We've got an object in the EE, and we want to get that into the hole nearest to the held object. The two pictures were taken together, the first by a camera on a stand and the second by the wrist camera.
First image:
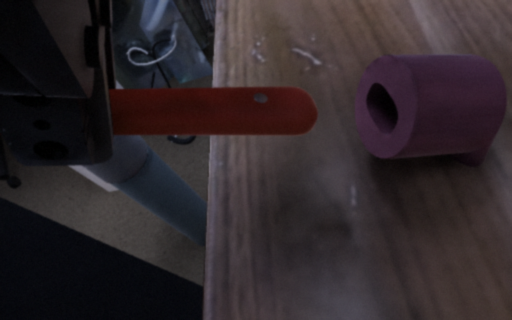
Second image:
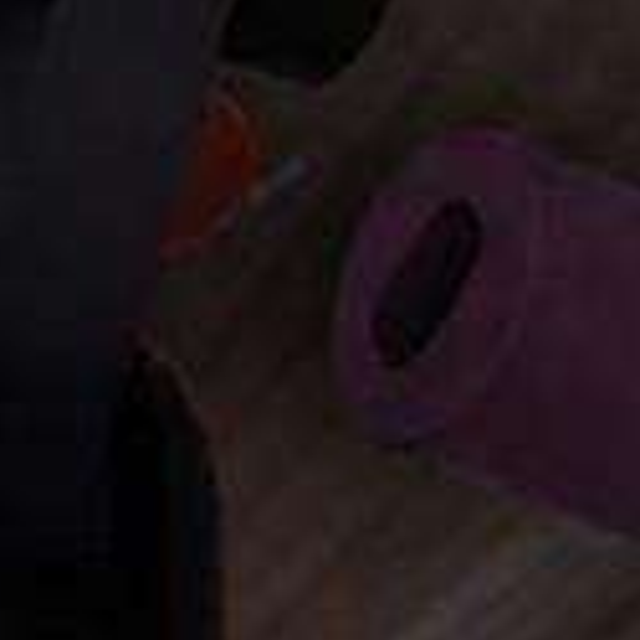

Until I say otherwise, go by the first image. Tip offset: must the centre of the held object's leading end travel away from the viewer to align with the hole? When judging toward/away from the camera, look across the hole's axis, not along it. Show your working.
The first image: leading end at (314, 110), hole at (381, 108)
The second image: leading end at (233, 188), hole at (425, 283)
Let g be the gap along the axis, d the offset away from the first image's camera, and s the offset downward in the first image
s ≈ -0.2 mm
In the first image it looks 20.0 mm out along the axis: 0.83 g + 0.56 d = 20.0
In the second image it looks -1.6 mm across the axis (down is positive): -0.95 d + 0.32 s = -1.6
Solving: g = 23.0 mm, d = 1.6 mm
Answer: no
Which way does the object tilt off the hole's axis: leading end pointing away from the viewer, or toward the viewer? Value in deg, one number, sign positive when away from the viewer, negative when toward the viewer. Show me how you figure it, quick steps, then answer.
If it were straight, the object would be seen about 66° from end-on
It's seen about 65° from end-on
Its tail end leans 66 - 65 = 1° toward the viewer, so its leading end points away from the viewer
Answer: +1
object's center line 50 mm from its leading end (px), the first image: (149, 110)
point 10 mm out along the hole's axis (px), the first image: (353, 109)
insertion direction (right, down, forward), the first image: [0.97, -0.07, 0.23]
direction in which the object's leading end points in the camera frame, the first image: [0.96, -0.04, 0.27]
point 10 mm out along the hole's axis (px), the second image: (340, 249)
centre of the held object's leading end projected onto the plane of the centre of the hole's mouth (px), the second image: (429, 267)
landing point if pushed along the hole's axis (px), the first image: (378, 107)
